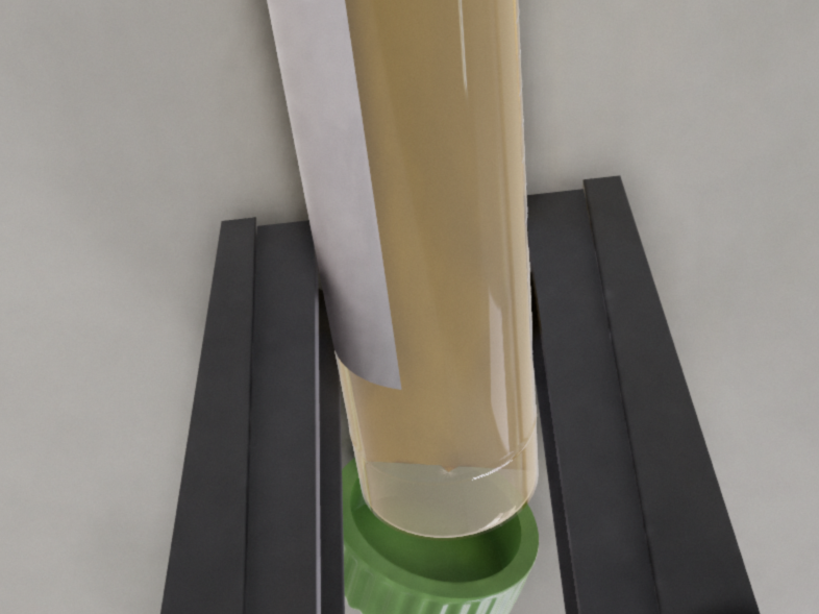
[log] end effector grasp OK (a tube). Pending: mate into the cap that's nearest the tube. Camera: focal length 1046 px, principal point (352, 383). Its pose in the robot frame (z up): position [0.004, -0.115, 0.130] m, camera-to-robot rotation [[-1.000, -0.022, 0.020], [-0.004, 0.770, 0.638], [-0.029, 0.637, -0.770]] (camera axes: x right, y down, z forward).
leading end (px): (448, 474)
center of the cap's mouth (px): (436, 514)
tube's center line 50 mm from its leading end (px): (414, 190)
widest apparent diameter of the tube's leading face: 177 px
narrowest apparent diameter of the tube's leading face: 125 px
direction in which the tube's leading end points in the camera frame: [0.14, 0.76, 0.63]
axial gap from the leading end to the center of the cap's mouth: 9.3 mm
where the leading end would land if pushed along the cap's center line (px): (433, 515)
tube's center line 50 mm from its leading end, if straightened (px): (549, 190)
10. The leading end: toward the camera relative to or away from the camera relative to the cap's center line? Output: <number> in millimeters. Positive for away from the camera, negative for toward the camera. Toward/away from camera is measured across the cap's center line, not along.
-0.4
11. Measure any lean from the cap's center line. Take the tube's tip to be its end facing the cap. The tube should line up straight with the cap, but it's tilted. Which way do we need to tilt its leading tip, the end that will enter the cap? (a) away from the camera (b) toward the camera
b
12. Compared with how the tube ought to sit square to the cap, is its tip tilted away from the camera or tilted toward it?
Away from the camera
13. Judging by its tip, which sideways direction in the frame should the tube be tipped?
Left
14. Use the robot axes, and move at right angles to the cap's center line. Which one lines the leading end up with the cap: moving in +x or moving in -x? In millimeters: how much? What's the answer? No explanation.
-x, 0.4 mm
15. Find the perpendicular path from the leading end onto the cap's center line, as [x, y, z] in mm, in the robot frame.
[-0.4, 0.1, -0.3]
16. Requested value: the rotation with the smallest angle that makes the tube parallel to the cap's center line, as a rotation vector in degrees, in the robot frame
[2, 0, -19]
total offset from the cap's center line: 0.5 mm
